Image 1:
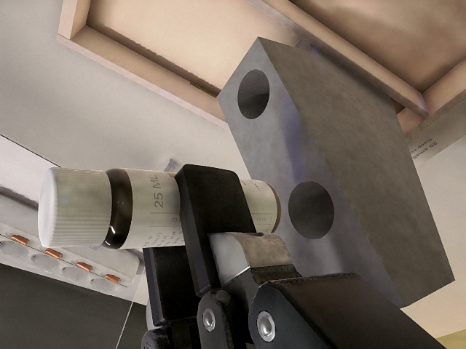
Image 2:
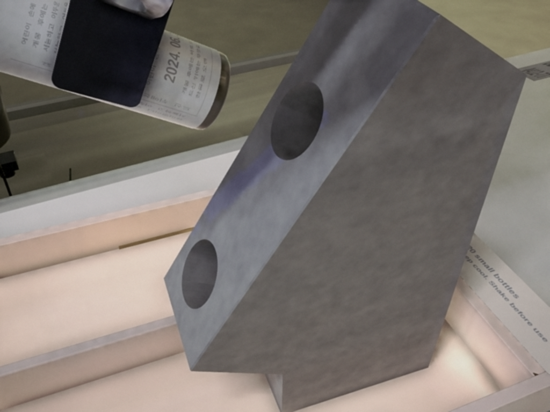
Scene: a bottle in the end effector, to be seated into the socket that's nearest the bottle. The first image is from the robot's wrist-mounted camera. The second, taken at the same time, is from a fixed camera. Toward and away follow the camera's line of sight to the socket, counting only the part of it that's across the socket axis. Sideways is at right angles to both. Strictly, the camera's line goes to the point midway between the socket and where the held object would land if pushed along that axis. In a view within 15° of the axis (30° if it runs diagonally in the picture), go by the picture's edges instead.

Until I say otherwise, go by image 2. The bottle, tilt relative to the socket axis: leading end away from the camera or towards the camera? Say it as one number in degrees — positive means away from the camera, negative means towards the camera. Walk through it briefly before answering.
If it were straight, the bottle would be seen about 64° from end-on
It's seen about 70° from end-on
Its tail end leans 70 - 64 = 6° away from the camera, so its leading end points towards the camera
=> -6

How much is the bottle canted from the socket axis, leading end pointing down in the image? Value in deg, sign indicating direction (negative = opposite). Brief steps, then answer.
Leading end at (214, 93)
50 mm back along its center line: (35, 32)
If it were straight, that would be at (39, 24)
The difference has a component of 9.3 px down in the image
At about 4.09 px/mm, that's 9.3 / 4.09 = 2.3 mm
Its tail end leans asin(2.3 / 50) = 3° that way, so its leading end points up in the image
=> -3

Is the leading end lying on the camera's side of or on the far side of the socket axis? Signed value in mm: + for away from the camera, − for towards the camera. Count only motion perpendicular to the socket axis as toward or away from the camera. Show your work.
Image 2: leading end at (214, 93), socket at (295, 120)
Image 1: leading end at (262, 210), socket at (309, 210)
Let g be the gap along the axis, d the offset away from image 2's camera, and s the offset downward in image 2
s ≈ 1.3 mm
In image 2 it looks 25.6 mm out along the axis: 0.82 g + 0.57 d = 25.6
In image 1 it looks 18.5 mm out along the axis: 0.65 g - 0.58 d + 0.49 s = 18.5
Solving: g = 29.6 mm, d = 2.4 mm
=> 2.4
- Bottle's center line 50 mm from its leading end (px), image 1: (145, 208)
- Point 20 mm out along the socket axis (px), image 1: (278, 214)
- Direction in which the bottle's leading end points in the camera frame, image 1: [0.78, 0.08, 0.62]
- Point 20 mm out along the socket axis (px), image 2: (245, 100)
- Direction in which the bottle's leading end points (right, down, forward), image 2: [0.85, 0.20, 0.49]
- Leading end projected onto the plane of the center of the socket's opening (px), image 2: (290, 123)
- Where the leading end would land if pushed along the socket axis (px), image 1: (310, 204)

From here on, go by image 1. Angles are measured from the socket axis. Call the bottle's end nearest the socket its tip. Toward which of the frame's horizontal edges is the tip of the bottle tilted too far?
Toward the bottom edge
